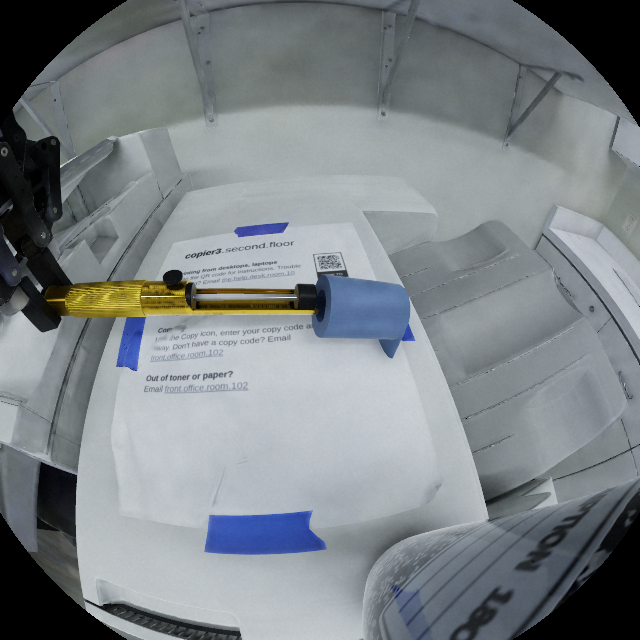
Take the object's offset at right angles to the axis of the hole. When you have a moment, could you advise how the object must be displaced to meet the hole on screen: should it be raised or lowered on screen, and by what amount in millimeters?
Lowered, 3.5 mm
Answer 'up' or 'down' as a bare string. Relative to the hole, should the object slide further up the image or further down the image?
down
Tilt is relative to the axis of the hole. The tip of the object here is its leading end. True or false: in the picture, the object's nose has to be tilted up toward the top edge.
False
